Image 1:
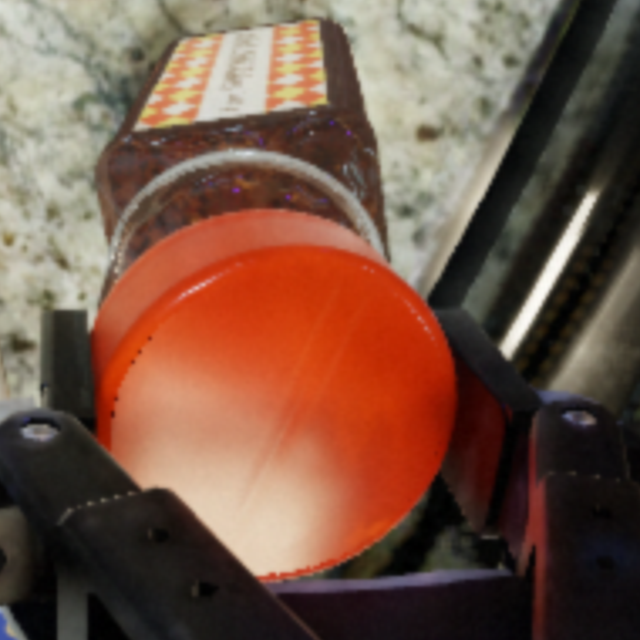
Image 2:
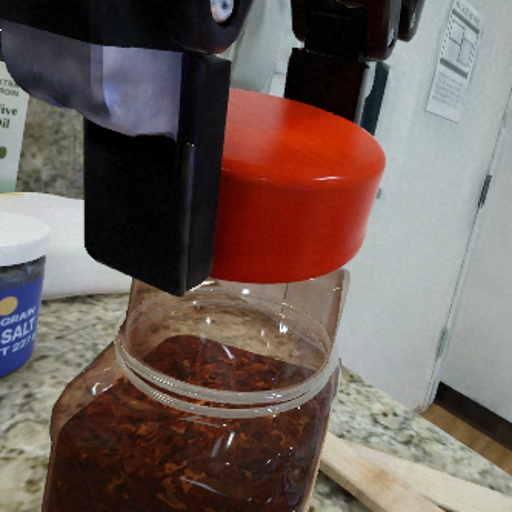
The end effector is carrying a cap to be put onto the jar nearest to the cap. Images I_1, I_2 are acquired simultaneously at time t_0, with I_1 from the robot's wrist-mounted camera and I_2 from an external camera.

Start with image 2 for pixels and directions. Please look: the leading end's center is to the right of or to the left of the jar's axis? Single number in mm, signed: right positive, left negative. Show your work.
Leading end at (248, 210), jar at (250, 253)
Gap along the axis ≈ 10.9 mm
Pushed straight on, it lands at (240, 254)
Its miss has a component of 10.4 px left
Scale that way ≈ 4.23 px/mm
Offset = 10.4 / 4.23 = 2.5 mm
So: -2.5

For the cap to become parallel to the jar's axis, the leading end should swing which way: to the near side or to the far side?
near side
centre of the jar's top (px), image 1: (239, 335)
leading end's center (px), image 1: (253, 372)
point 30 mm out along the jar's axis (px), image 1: (226, 427)
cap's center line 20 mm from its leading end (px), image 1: (280, 426)
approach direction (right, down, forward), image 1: [0.18, -0.36, 0.91]
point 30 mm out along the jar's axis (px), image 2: (275, 132)
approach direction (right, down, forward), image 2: [-0.22, 0.96, 0.14]
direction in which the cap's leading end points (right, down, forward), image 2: [-0.24, 0.89, 0.39]
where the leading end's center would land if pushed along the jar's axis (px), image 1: (256, 342)
